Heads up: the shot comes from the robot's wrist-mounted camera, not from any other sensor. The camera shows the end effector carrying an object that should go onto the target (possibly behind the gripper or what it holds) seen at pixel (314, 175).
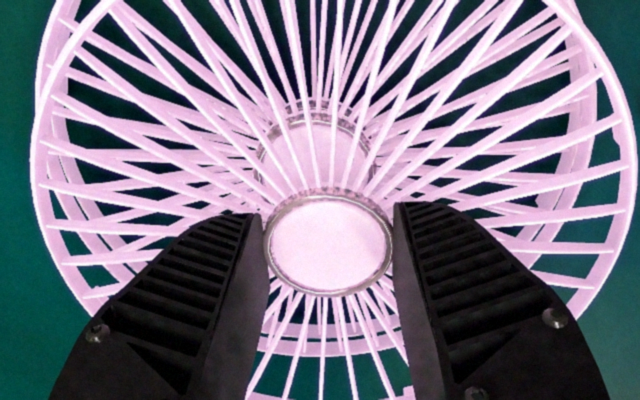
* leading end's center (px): (329, 219)
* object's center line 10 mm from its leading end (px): (328, 244)
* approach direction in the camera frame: [0.01, -0.53, 0.85]
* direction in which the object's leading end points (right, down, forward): [0.03, -0.55, 0.83]
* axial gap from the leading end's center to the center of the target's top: 0.5 cm
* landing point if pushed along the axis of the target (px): (329, 208)
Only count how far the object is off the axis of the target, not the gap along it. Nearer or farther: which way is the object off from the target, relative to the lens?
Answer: Farther
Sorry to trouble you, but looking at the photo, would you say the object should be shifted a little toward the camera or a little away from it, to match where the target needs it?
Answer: toward
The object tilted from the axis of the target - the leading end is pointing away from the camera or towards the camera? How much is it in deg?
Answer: towards, 1°
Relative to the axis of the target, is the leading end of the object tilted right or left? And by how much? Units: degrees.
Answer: right, 1°
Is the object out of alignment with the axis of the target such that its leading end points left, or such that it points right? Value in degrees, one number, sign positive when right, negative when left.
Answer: 1
